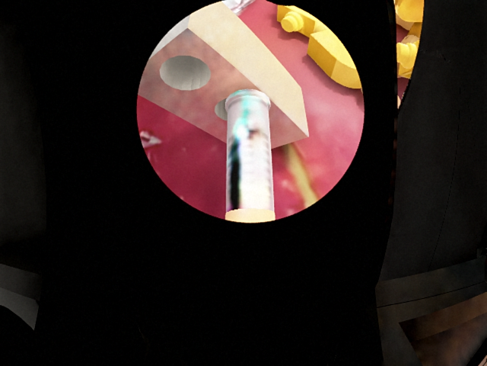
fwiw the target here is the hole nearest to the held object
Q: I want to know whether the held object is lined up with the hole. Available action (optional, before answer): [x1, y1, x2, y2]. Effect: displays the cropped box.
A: [140, 0, 370, 230]
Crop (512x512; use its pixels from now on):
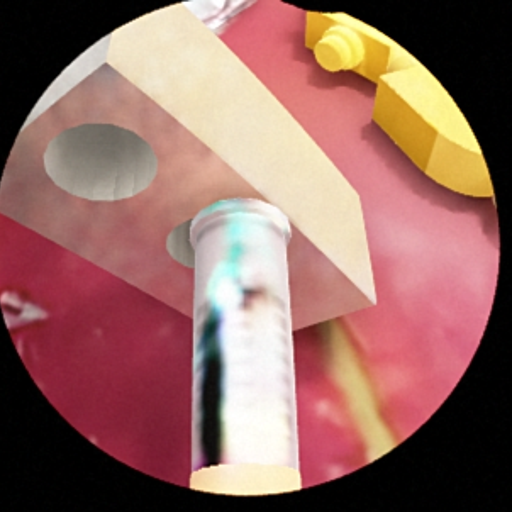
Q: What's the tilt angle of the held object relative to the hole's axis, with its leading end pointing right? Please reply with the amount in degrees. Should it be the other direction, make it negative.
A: 0
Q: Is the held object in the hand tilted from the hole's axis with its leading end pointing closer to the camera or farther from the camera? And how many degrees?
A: 0°
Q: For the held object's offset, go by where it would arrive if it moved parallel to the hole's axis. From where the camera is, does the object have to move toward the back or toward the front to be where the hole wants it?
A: back
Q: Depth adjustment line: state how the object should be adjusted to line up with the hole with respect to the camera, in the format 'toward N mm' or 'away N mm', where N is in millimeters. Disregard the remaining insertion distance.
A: away 10.3 mm
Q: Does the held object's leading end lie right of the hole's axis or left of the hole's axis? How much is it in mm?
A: Right, 6.2 mm
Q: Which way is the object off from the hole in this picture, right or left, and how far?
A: Right, 6.2 mm
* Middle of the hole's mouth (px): (214, 245)
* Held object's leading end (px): (239, 227)
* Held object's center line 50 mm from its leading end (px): (244, 435)
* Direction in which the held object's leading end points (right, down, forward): [-0.01, -0.94, 0.33]
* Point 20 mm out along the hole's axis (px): (214, 314)
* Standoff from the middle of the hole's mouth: 2.3 mm
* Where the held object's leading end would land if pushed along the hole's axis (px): (239, 219)
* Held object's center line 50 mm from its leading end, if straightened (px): (245, 435)
